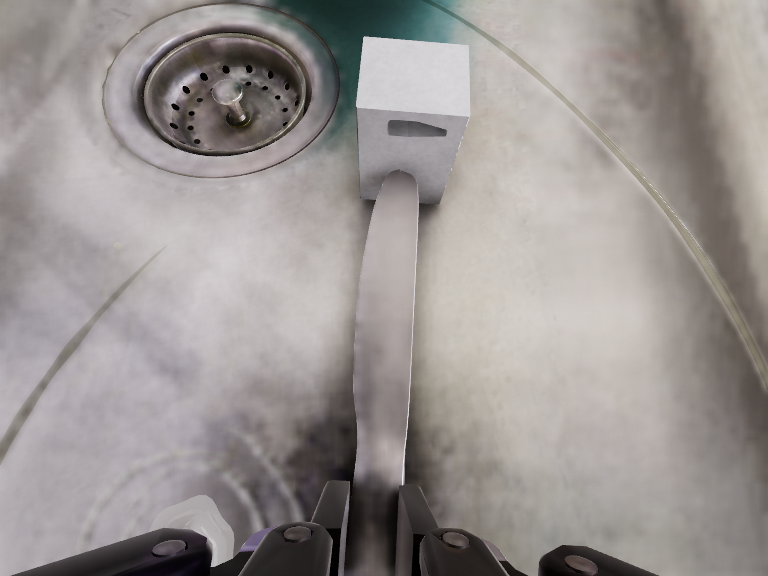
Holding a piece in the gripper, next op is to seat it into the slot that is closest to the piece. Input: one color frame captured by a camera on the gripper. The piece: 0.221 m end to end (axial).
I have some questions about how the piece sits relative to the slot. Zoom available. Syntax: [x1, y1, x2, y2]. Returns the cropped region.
[270, 70, 510, 310]
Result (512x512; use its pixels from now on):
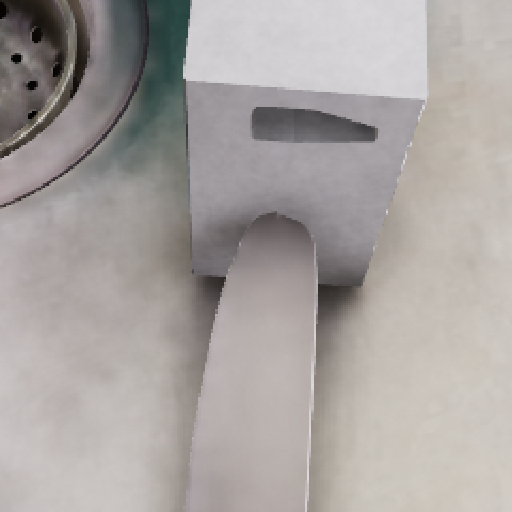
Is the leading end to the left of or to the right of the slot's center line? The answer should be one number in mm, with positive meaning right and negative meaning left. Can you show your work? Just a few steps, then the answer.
Leading end at (278, 213), slot at (314, 127)
Gap along the axis ≈ 0.5 mm
Pushed straight in, it lands at (278, 211)
Its miss has a component of 31.2 px left
Scale that way ≈ 6.04 px/mm
Offset = 31.2 / 6.04 = 5.2 mm
So: -5.2
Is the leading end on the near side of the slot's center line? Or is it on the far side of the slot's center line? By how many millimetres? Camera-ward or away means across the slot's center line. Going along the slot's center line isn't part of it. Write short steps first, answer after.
Leading end at (278, 213), slot at (314, 127)
Gap along the axis ≈ 0.5 mm
Pushed straight in, it lands at (278, 211)
Its miss has a component of 83.9 px to the far side
Scale that way ≈ 4.18 px/mm
Offset = 83.9 / 4.18 = 20.1 mm
So: far side, 20.1 mm
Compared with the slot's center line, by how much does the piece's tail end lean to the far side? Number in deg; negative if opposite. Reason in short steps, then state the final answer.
Leading end at (278, 213)
30 mm back along its center line: (268, 364)
If it were straight, that would be at (270, 364)
The difference has a component of 0.2 px to the far side
At about 2.73 px/mm, that's 0.2 / 2.73 = 0.1 mm
Its tail end leans asin(0.1 / 30) = 0° that way
So: 0
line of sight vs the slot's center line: 47°
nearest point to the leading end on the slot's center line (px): (314, 130)
